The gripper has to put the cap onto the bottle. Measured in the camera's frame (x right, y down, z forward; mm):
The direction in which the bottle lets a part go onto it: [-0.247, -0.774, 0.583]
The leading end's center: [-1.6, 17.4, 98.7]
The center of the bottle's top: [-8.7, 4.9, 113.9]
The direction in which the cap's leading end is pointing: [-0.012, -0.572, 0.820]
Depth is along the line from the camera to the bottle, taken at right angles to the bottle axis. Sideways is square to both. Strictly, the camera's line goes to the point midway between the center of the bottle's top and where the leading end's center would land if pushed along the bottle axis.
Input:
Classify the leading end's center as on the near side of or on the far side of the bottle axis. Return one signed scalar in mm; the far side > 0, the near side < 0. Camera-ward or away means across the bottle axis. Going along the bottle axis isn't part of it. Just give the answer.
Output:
-4.4
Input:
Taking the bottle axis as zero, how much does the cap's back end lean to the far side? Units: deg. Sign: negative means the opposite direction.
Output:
-20
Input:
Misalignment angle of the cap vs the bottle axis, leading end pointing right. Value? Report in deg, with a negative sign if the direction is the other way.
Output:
11
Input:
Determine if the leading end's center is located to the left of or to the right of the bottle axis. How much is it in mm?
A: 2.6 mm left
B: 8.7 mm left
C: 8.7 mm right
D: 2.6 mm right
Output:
D
